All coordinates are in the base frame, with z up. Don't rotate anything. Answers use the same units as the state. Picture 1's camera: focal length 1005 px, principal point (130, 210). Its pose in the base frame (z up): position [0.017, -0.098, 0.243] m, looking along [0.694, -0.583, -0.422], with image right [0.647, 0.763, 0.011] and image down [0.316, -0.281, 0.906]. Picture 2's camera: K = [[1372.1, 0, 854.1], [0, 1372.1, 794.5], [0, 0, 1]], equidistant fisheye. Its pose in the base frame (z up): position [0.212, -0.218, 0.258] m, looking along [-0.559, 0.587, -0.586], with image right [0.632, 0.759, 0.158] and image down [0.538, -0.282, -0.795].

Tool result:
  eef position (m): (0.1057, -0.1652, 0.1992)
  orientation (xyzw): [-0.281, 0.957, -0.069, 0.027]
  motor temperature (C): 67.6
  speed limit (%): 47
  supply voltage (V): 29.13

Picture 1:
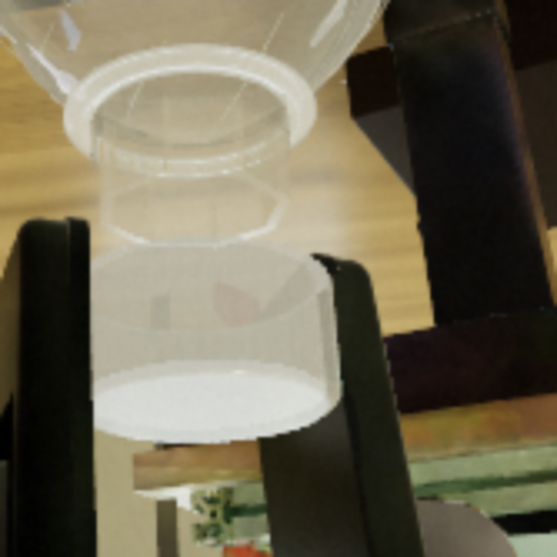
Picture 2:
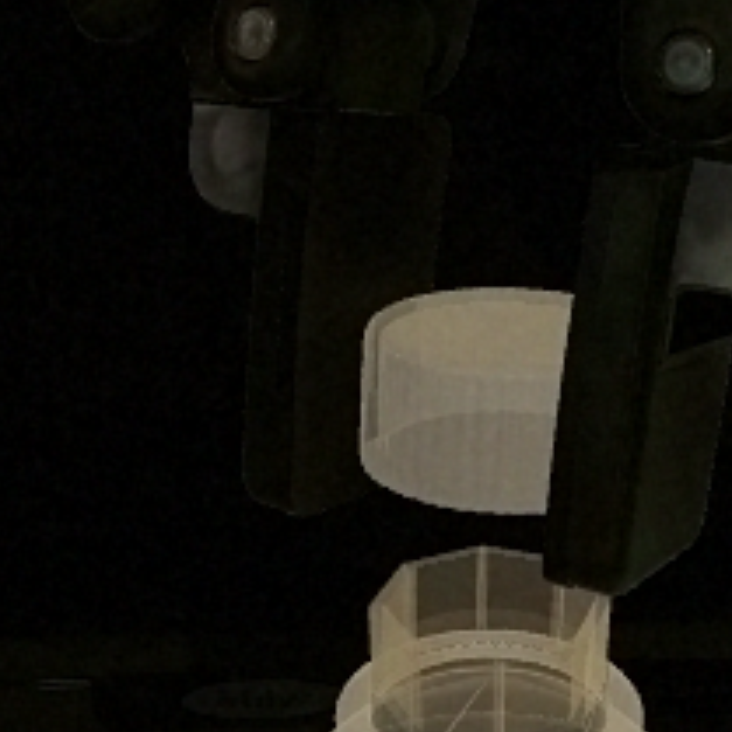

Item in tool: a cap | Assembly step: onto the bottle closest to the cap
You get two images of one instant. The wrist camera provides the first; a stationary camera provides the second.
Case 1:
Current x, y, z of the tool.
(0.1057, -0.1652, 0.1992)
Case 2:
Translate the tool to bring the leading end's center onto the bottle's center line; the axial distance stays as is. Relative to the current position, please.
(0.0052, -0.0042, 0.0000)
